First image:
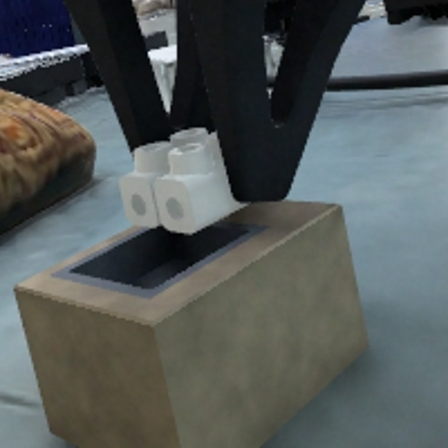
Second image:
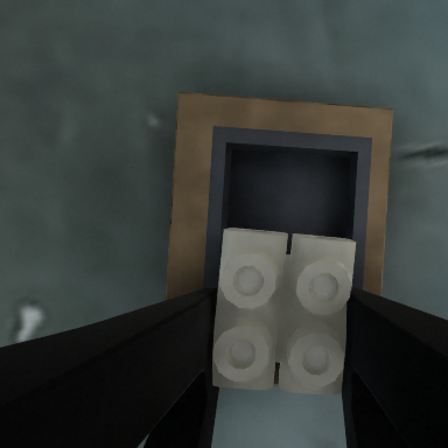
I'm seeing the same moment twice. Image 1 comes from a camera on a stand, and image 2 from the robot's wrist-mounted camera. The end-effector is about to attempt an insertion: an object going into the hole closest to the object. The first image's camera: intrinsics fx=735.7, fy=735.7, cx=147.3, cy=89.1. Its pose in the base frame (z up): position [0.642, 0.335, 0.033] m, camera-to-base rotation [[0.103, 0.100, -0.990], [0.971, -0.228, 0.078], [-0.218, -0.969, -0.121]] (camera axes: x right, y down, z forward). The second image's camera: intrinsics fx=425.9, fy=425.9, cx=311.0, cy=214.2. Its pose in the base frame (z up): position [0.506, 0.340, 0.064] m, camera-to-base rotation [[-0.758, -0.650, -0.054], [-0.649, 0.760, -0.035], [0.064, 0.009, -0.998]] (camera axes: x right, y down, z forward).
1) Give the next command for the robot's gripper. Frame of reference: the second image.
Roll the object 2° anticlockwise, as seen from its tail end. Shift the object 13.8 mm toward the top of the picture. Then push it straight in.
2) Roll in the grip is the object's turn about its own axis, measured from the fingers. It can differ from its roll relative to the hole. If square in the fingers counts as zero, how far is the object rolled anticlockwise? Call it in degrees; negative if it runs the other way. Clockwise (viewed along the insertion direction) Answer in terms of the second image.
-5
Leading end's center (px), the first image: [202, 208]
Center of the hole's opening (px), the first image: [159, 251]
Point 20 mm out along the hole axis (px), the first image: [136, 151]
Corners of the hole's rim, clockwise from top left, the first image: [67, 271], [165, 221], [251, 230], [151, 289]
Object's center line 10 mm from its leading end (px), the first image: [192, 161]
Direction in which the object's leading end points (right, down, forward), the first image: [0.21, 0.97, 0.13]
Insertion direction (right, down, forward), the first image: [0.22, 0.97, 0.12]
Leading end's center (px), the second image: [283, 299]
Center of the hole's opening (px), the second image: [288, 220]
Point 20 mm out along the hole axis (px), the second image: [289, 223]
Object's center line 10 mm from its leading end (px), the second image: [283, 313]
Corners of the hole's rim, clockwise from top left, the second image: [226, 142], [358, 151], [349, 297], [217, 290]
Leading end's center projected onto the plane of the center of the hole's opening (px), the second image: [283, 295]
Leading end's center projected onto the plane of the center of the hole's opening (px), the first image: [206, 225]
